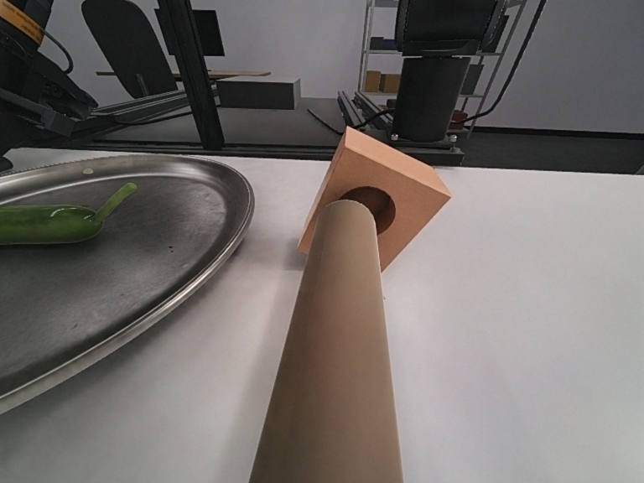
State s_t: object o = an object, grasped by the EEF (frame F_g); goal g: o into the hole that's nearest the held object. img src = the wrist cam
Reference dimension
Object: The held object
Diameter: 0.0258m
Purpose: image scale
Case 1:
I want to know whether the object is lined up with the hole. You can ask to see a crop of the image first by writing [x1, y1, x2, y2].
[180, 103, 560, 483]
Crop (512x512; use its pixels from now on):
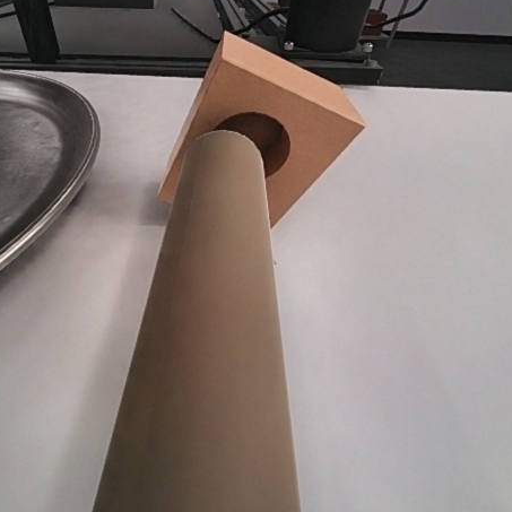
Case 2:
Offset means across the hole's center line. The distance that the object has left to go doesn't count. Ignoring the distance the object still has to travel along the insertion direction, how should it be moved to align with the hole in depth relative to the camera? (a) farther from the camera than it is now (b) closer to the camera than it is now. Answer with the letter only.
a
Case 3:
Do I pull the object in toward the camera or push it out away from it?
Push it out away from the camera, 1 mm.
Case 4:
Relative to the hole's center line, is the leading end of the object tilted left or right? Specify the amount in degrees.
Right, 1 degree
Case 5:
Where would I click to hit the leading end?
(222, 161)
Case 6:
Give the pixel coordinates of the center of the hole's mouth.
(247, 150)
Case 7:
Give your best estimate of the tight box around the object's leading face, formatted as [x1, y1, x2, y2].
[185, 128, 260, 190]
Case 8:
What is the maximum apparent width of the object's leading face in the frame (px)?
75 px
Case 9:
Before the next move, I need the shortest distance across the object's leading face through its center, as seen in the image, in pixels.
62 px
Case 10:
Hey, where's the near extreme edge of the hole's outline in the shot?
(248, 111)
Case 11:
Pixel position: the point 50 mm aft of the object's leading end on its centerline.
(212, 297)
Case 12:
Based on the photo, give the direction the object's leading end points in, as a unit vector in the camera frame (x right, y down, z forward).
[0.13, -0.63, 0.77]
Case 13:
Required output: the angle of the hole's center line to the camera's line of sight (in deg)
33 degrees
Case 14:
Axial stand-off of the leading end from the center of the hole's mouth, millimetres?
9 mm
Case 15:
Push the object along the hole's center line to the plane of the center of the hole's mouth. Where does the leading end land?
(223, 147)
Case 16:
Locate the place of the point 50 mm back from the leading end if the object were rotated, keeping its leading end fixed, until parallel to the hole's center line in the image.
(215, 299)
